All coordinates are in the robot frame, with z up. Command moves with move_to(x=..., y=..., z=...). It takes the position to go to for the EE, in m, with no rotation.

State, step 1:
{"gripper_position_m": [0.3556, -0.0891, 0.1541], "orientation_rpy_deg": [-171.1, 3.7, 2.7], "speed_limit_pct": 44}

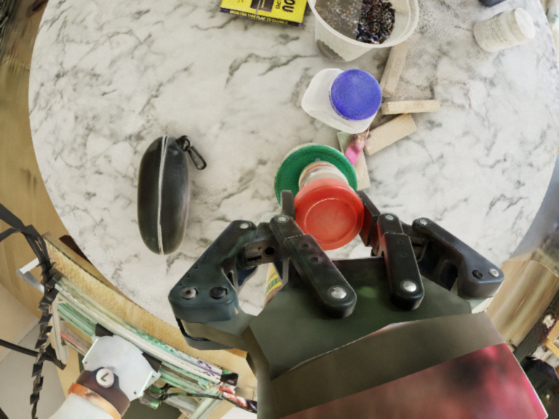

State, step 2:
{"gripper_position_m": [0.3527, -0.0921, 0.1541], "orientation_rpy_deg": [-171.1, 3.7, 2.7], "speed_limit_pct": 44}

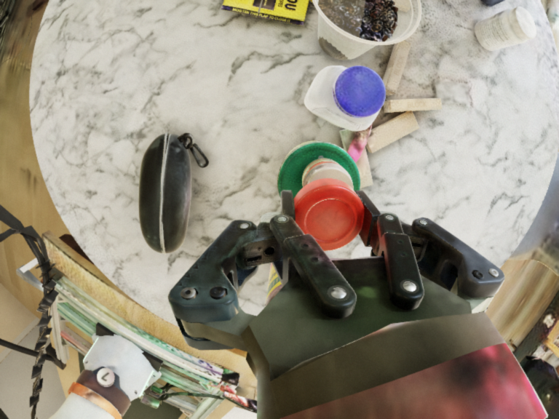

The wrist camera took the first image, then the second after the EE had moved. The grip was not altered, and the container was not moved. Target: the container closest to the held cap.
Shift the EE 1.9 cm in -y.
move_to(x=0.3527, y=-0.1111, z=0.1541)
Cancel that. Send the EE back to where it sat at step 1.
move_to(x=0.3556, y=-0.0891, z=0.1541)
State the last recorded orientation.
[-171.1, 3.7, 2.7]
